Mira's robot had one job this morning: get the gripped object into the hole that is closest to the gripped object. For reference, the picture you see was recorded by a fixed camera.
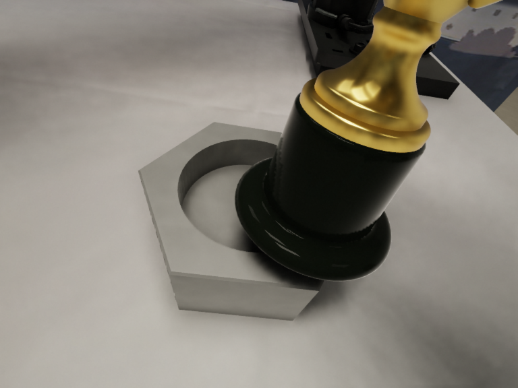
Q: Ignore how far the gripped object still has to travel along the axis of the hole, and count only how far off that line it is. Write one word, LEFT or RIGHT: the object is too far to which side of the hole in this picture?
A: RIGHT
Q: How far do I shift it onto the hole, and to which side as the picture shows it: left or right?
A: 20.6 mm to the left
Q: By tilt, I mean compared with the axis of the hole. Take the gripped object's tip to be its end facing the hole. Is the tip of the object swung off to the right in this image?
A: No.
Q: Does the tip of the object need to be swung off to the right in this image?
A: Yes.
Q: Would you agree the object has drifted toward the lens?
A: Yes
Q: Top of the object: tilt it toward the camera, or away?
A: Toward
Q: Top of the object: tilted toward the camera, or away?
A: Away
